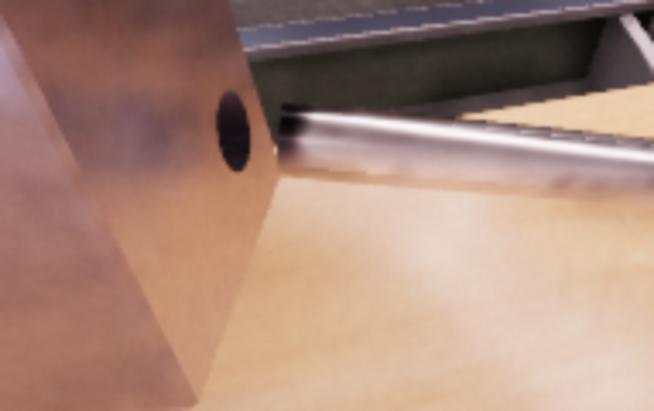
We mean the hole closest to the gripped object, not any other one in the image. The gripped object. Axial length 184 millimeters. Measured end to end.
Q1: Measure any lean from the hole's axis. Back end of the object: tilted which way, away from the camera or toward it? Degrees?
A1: Away from the camera, 16°

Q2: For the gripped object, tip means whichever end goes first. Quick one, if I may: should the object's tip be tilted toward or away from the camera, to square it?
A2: Away

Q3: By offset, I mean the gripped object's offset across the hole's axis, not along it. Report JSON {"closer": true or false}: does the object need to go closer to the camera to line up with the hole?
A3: {"closer": false}

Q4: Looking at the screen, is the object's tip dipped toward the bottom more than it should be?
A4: No

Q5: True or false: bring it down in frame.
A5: False

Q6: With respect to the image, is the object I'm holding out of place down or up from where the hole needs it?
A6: down
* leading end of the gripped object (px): (278, 139)
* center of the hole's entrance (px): (234, 131)
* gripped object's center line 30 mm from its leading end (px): (555, 162)
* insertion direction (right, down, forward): [-1.00, 0.08, 0.05]
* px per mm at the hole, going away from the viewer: 3.5
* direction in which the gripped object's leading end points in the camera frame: [-0.97, -0.07, -0.24]
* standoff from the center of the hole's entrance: 5.6 mm
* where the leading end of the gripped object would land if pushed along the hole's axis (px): (224, 143)
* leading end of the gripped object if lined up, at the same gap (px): (286, 127)
